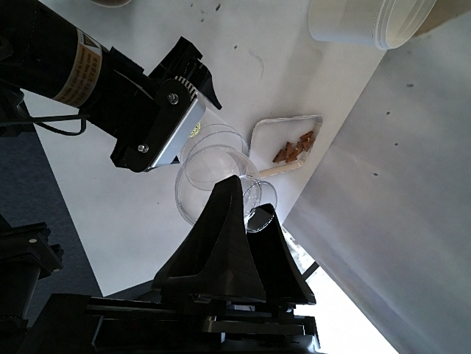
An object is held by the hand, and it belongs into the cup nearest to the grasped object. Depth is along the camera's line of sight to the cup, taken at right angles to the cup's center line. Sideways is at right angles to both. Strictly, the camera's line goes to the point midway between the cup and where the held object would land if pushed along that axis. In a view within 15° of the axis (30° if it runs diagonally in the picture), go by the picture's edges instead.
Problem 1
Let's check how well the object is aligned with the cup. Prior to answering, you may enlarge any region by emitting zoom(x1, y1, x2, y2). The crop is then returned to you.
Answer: zoom(110, 120, 310, 320)
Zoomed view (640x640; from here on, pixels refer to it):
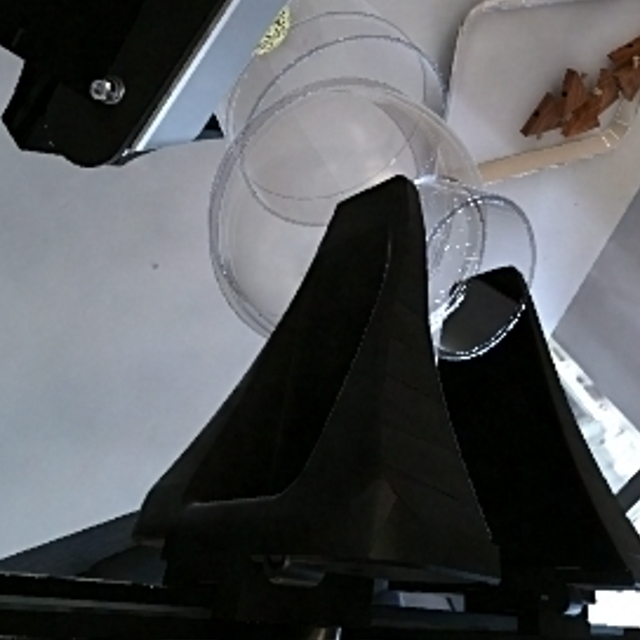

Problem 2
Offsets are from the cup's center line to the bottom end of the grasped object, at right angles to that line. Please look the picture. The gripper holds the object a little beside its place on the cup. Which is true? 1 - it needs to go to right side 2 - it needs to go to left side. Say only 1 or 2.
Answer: 1

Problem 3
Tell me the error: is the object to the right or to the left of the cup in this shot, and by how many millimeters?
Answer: To the left, 21 millimeters
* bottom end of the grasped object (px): (326, 207)

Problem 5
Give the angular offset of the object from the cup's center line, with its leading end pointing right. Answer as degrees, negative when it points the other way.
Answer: -18

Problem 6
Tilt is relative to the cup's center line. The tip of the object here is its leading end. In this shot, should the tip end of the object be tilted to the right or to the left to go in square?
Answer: It should be tilted to the right.
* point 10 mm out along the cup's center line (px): (363, 155)
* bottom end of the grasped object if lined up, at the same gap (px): (384, 183)
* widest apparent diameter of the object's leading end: 239 px
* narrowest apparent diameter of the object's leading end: 205 px
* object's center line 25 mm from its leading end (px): (365, 225)
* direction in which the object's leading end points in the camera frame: [-0.58, -0.18, 0.79]

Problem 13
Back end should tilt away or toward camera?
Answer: away
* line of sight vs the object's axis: 31°
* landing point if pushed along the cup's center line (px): (299, 161)
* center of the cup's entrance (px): (352, 141)
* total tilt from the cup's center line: 26°
